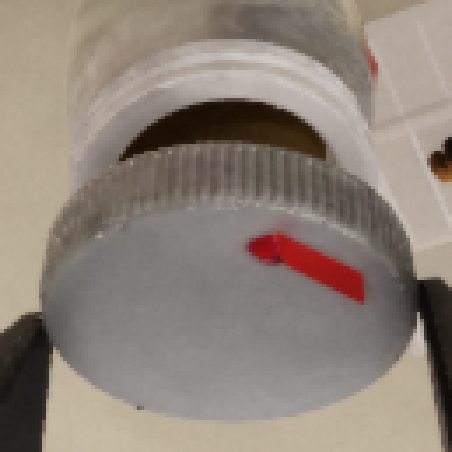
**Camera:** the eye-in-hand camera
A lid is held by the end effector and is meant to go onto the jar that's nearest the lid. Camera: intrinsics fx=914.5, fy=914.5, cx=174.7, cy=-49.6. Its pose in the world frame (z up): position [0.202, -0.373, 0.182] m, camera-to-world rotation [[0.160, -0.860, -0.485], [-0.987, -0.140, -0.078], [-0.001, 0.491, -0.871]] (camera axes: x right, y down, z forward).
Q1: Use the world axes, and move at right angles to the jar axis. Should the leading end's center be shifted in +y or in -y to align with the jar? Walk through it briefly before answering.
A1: Move right ≈ 0.1 mm, along [0.23, -0.97, 0.00]
Move away from the camera ≈ -5.5 mm, along [-0.97, -0.23, 0.00]
y: 0.1 × -0.97 + -5.5 × -0.23 = 1.2 mm
Answer: +y

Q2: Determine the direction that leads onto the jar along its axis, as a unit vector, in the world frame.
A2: [0.00, 0.00, -1.00]

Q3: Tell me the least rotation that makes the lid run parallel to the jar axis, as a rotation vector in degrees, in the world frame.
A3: [1, 6, 0]

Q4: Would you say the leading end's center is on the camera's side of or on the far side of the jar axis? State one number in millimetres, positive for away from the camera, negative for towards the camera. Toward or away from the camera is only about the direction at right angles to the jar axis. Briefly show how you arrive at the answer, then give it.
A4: Leading end at [226, 267], jar at [223, 194]
Gap along the axis ≈ 8.4 mm
Pushed straight on, it lands at [224, 221]
Its miss has a component of 27.7 px away from the camera
Scale that way ≈ 5.01 px/mm
Offset = 27.7 / 5.01 = 5.5 mm
Answer: 5.5

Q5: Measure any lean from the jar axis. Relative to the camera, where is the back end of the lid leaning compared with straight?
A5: Away from the camera

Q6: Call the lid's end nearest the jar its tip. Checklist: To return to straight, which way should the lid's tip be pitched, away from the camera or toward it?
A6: The tip should be pitched 5° away from the camera.

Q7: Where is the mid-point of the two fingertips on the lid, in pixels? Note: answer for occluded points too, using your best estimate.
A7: [229, 297]

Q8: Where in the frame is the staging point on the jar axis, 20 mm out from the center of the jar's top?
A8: [230, 309]

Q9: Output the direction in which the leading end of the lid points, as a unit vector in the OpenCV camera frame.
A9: [0.04, -0.57, 0.82]

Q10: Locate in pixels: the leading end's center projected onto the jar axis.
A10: [225, 238]

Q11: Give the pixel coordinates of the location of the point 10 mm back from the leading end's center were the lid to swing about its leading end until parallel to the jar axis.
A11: [230, 327]
